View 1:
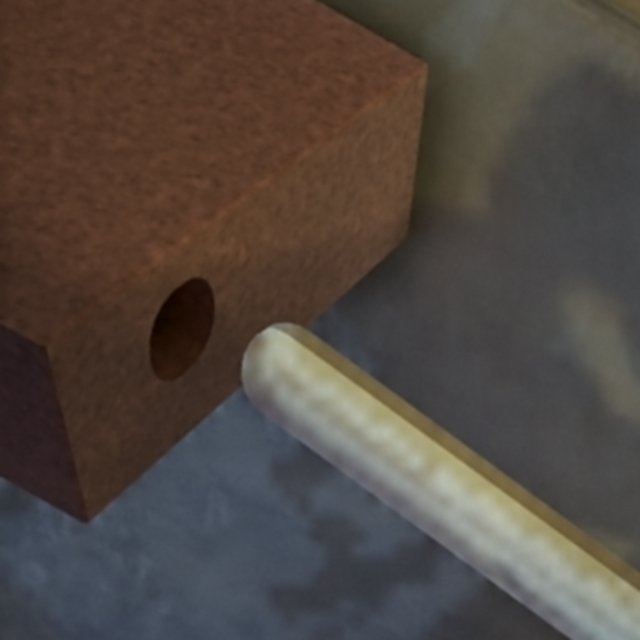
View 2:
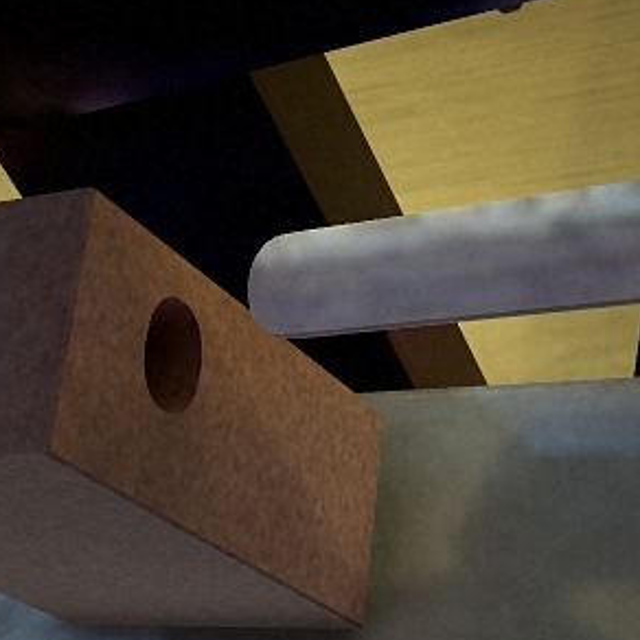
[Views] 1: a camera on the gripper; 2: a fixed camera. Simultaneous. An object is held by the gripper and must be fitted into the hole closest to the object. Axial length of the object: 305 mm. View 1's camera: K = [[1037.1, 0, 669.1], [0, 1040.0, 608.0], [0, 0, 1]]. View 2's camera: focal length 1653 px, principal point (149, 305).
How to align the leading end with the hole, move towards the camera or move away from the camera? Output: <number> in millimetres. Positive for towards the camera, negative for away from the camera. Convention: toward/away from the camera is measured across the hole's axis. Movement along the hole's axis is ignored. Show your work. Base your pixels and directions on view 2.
View 2: leading end at (259, 289), hole at (173, 355)
View 1: leading end at (256, 351), hole at (183, 330)
Let g be the gap along the axis, d the offset away from view 2's camera, and s the offset downward in view 2
s ≈ -6.1 mm
In view 2 it looks 9.7 mm out along the axis: 0.84 g + 0.54 d + 0.01 s = 9.7
In view 1 it looks -1.9 mm across the axis (down is positive): -0.98 d + 0.19 s = -1.9
Solving: g = 11.1 mm, d = 0.8 mm
=> 0.8
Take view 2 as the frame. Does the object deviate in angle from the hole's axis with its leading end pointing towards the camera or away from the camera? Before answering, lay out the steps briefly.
If it were straight, the object would be seen about 60° from end-on
It's seen about 55° from end-on
Its tail end leans 60 - 55 = 5° towards the camera, so its leading end points away from the camera
=> Away
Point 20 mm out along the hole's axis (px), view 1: (336, 417)
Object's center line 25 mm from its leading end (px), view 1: (443, 484)
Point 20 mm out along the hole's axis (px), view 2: (338, 340)
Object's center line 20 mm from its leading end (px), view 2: (426, 268)
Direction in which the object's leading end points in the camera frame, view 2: [-0.77, 0.10, 0.63]
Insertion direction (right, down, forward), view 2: [-0.83, 0.09, 0.55]
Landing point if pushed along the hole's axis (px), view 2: (171, 299)
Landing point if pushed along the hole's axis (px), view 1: (167, 300)
